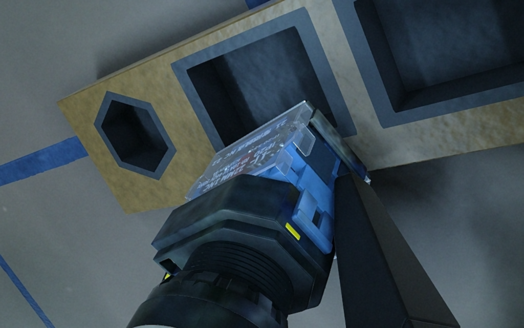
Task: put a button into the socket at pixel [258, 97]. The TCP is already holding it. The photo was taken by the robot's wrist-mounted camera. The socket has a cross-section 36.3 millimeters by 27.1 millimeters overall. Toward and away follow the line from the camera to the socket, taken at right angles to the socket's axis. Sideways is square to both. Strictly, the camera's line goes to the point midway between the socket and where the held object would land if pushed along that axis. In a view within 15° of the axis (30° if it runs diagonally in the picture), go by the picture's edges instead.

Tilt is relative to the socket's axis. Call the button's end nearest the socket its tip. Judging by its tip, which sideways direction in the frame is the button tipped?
Left
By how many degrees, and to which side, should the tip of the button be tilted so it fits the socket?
10° to the right
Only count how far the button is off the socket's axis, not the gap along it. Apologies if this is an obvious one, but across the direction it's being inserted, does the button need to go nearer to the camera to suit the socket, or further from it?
nearer
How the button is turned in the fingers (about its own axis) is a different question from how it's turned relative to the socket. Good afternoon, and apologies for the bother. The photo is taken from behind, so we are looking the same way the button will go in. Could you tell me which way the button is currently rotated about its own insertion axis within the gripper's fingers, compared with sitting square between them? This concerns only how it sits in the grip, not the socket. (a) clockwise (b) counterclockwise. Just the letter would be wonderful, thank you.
b
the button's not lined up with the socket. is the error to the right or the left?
to the right
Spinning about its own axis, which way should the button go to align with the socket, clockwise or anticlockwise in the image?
It should go clockwise.
